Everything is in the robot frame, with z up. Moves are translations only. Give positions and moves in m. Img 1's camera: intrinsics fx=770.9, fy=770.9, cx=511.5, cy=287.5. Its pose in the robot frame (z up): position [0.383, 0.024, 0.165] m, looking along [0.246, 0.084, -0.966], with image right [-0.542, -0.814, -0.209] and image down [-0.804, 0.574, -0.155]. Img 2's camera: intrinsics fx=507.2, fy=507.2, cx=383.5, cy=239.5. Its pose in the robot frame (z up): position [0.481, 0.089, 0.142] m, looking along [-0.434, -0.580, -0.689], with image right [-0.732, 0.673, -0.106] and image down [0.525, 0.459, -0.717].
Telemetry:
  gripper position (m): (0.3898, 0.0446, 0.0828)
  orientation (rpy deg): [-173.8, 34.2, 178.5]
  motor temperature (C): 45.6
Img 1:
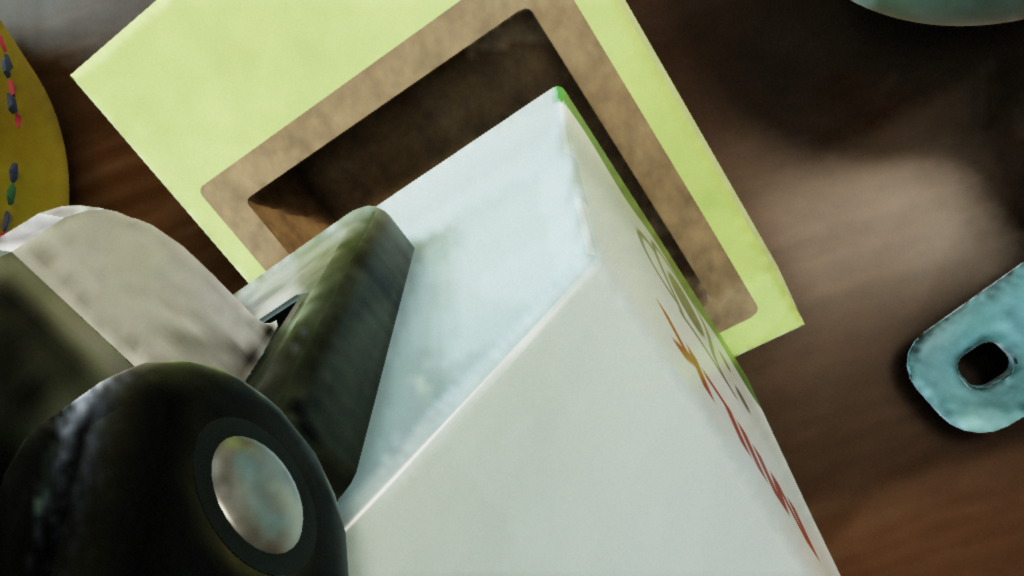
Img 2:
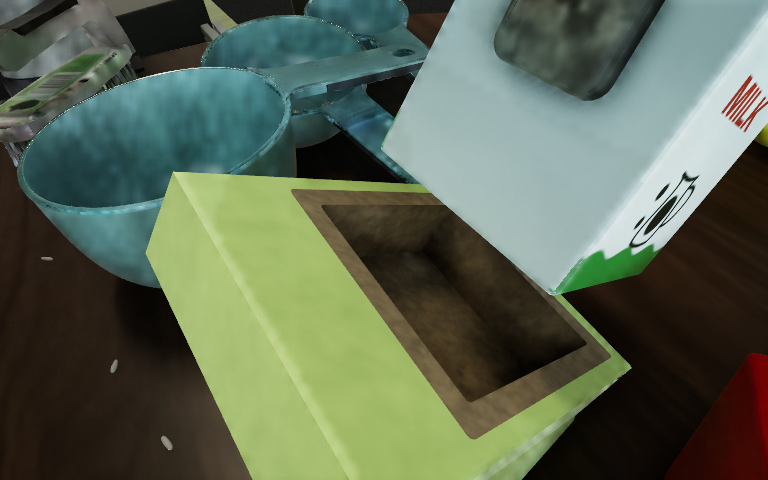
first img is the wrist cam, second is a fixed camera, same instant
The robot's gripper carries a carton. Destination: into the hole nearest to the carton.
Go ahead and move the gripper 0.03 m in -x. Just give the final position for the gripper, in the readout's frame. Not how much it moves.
(0.3598, 0.0446, 0.0828)

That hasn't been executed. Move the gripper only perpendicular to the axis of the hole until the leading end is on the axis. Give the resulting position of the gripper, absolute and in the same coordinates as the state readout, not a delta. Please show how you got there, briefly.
Now at (0.3898, 0.0446, 0.0828)
Move by (0.0065, 0.0021, 0.0034)
x: 0.3898 + 0.0065 = 0.3963
y: 0.0446 + 0.0021 = 0.0467
z: 0.0828 + 0.0034 = 0.0862
Answer: (0.3963, 0.0467, 0.0862)
